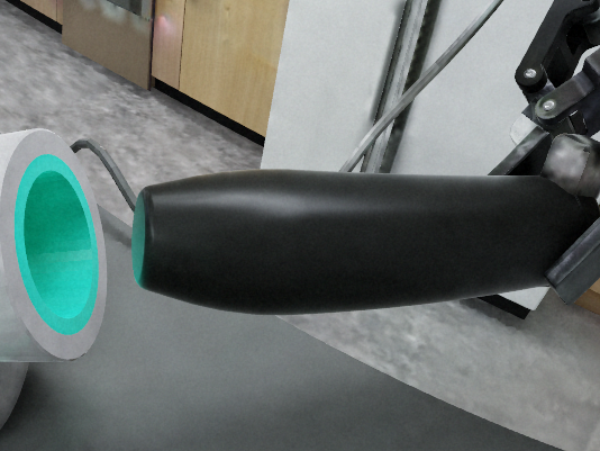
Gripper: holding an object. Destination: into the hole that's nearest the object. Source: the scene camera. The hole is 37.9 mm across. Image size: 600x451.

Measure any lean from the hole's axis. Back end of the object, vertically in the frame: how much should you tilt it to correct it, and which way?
11°, up
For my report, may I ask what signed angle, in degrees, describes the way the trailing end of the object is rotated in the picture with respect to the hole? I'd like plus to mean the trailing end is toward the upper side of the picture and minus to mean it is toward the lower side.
-11°
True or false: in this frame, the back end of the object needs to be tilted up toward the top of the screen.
True
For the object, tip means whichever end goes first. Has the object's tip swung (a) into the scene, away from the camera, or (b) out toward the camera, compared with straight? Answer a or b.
b
